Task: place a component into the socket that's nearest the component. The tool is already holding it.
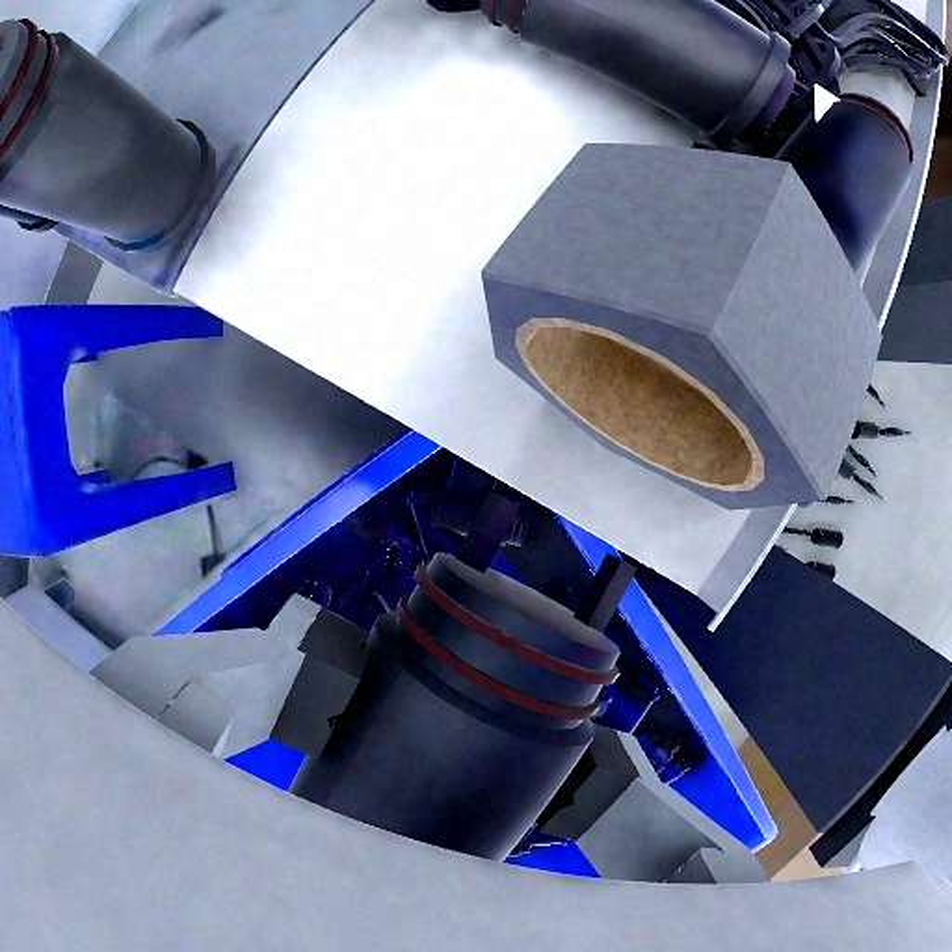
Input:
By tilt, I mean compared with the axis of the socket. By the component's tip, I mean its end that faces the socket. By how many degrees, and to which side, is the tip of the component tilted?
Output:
6° to the left

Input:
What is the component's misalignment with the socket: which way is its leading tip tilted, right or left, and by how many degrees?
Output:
Left, 6 degrees

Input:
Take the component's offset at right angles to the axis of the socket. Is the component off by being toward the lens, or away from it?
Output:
Away from the lens, 7.6 mm.

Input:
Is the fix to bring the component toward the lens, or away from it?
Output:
Toward the lens, 7.6 mm.

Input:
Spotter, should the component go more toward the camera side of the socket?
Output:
Yes
